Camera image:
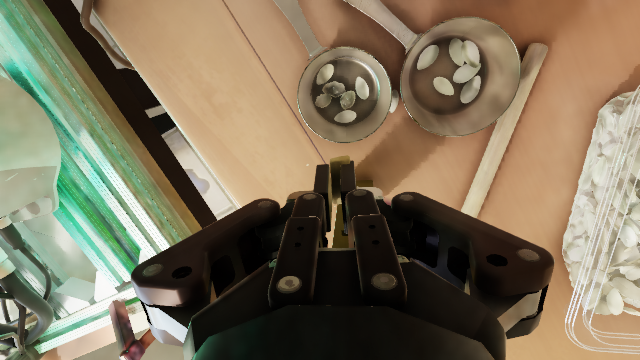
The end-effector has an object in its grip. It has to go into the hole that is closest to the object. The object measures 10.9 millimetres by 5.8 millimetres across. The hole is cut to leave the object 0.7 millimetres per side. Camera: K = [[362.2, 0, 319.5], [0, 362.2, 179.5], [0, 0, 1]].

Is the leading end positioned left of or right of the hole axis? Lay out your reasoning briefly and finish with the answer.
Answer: Leading end at [341, 203], hole at [351, 233]
Gap along the axis ≈ 18.6 mm
Pushed straight in, it lands at [343, 233]
Its miss has a component of 8.4 px left
Scale that way ≈ 1.78 px/mm
Offset = 8.4 / 1.78 = 4.7 mm
Answer: Left

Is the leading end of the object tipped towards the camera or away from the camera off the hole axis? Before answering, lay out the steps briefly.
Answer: If it were straight, the object would be seen about 66° from end-on
It's seen about 62° from end-on
Its tail end leans 66 - 62 = 4° towards the camera, so its leading end points away from the camera
Answer: Away

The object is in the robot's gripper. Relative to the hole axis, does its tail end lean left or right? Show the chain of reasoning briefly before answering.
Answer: Leading end at [341, 203]
20 mm back along its center line: [339, 169]
If it were straight, that would be at [338, 168]
The difference has a component of 1.3 px right
At about 1.9 px/mm, that's 1.3 / 1.9 = 0.7 mm
Its tail end leans asin(0.7 / 20) = 2° that way, so its leading end points left
Answer: Right
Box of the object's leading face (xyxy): [332, 201, 350, 205]
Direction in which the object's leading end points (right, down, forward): [0.06, 0.91, 0.41]
